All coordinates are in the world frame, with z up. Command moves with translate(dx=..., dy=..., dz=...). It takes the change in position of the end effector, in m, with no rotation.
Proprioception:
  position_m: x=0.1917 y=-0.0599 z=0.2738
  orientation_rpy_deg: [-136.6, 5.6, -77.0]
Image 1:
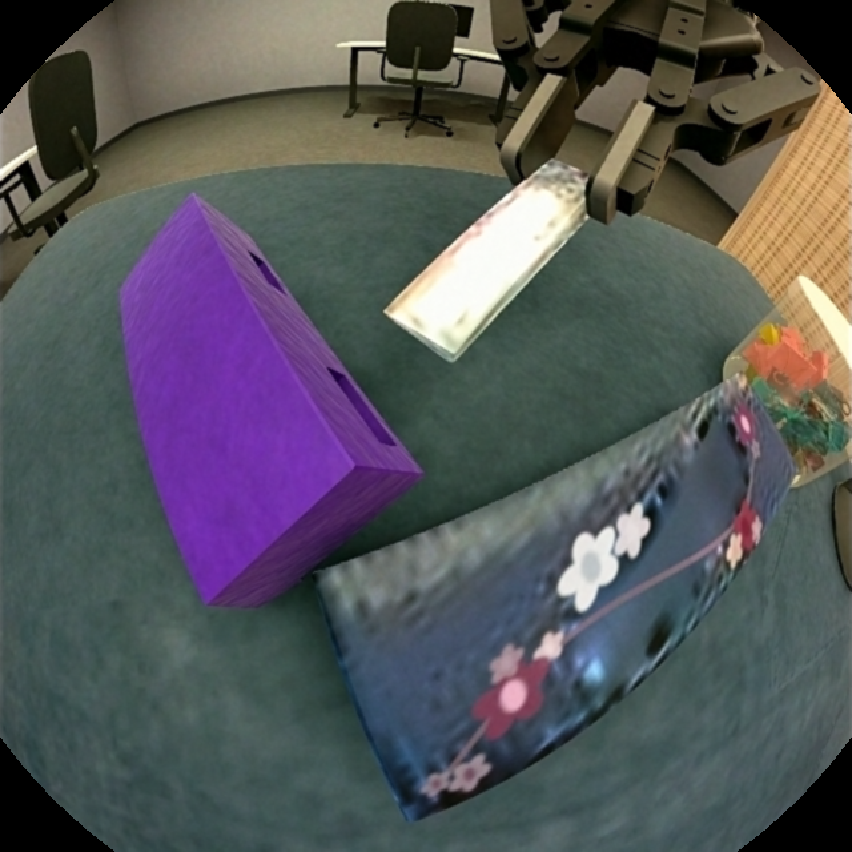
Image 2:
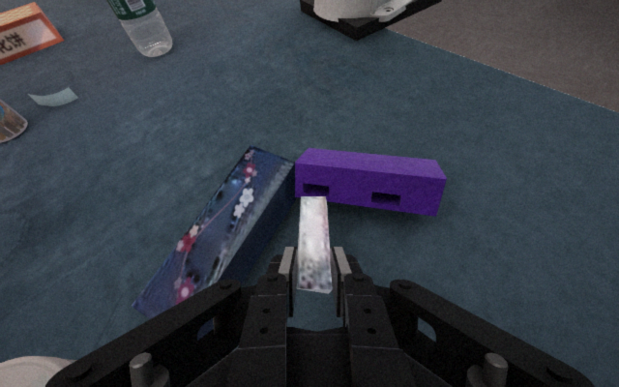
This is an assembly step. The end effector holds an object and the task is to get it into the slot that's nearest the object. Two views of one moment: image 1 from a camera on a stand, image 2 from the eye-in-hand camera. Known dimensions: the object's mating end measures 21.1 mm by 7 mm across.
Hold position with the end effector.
translate(dx=0.0000, dy=0.0000, dz=0.0000)
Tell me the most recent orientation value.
[-136.6, 5.6, -77.0]
